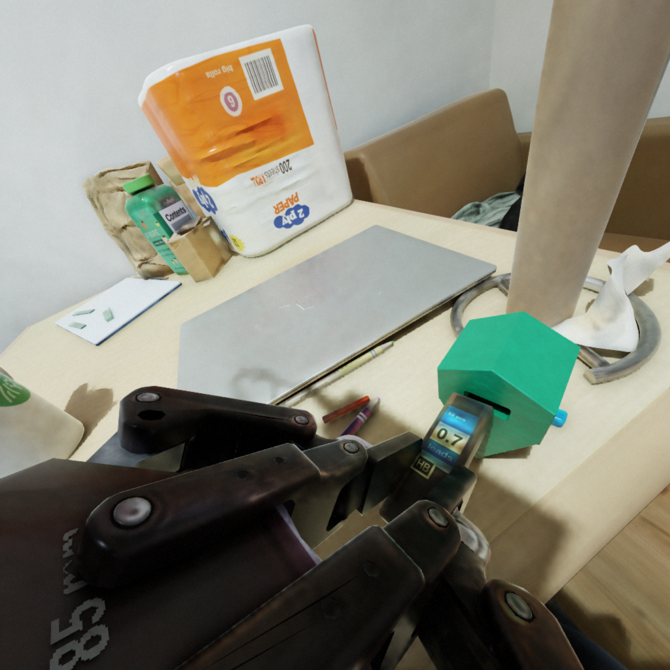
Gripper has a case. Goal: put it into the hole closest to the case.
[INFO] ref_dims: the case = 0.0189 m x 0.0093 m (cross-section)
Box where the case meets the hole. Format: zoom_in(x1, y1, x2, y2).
zoom_in(390, 340, 550, 500)
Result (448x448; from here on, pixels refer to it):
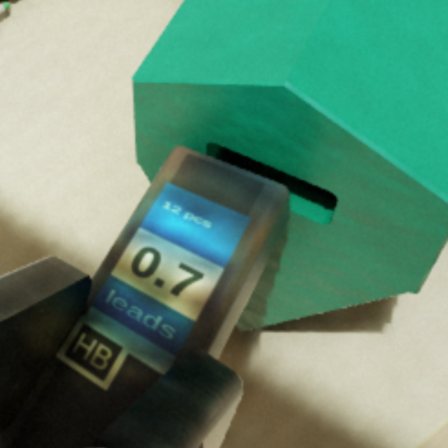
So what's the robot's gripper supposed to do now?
Twist the case 7° clockwise, as seen from its tail end. Move the case 4.8 mm to the right and 2.1 mm toward the viewer. Then slide it straight in.
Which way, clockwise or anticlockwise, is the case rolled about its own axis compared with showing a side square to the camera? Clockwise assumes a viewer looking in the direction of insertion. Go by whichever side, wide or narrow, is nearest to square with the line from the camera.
Anticlockwise
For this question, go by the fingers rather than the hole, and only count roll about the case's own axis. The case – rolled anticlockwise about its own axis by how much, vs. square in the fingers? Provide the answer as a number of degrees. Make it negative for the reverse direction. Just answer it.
6
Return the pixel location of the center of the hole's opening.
[266, 182]
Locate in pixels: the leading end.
[232, 176]
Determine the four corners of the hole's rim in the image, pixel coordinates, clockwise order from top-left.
[206, 139], [339, 195], [329, 227], [204, 171]
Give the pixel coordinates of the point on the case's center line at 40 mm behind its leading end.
[117, 378]
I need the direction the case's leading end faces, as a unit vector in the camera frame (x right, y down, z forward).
[0.65, -0.65, 0.40]
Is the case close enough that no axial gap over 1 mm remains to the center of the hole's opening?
Yes
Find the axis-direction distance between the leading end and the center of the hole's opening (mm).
0.8 mm
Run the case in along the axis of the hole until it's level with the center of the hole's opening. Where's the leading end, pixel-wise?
[234, 172]
